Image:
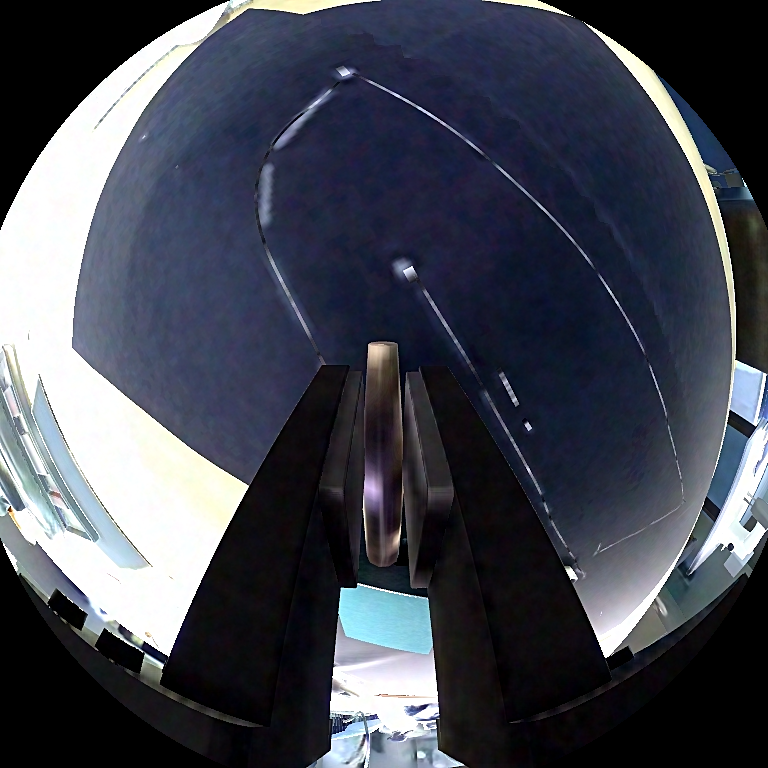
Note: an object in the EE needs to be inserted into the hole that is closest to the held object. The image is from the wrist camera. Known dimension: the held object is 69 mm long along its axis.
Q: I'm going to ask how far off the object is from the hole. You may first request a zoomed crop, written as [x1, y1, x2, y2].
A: [330, 460, 470, 600]
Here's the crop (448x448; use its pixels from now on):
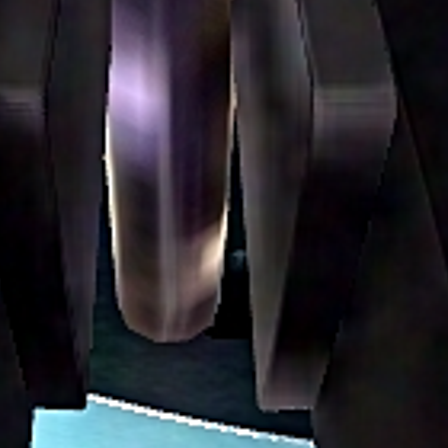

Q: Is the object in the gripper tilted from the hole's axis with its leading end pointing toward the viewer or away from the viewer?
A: toward

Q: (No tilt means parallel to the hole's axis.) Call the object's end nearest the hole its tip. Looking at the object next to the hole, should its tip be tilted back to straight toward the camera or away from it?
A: Its tip should be tilted back away from the camera.

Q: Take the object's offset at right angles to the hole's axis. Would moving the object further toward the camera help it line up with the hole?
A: No
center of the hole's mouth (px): (231, 291)
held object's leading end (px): (169, 303)
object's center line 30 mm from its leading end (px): (169, 91)
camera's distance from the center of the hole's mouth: 10.4 cm
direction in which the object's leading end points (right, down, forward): [0.00, 0.95, 0.31]
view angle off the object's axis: 38 degrees
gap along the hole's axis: 1 mm
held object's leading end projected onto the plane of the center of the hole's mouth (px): (169, 310)
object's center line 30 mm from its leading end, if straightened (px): (169, 99)
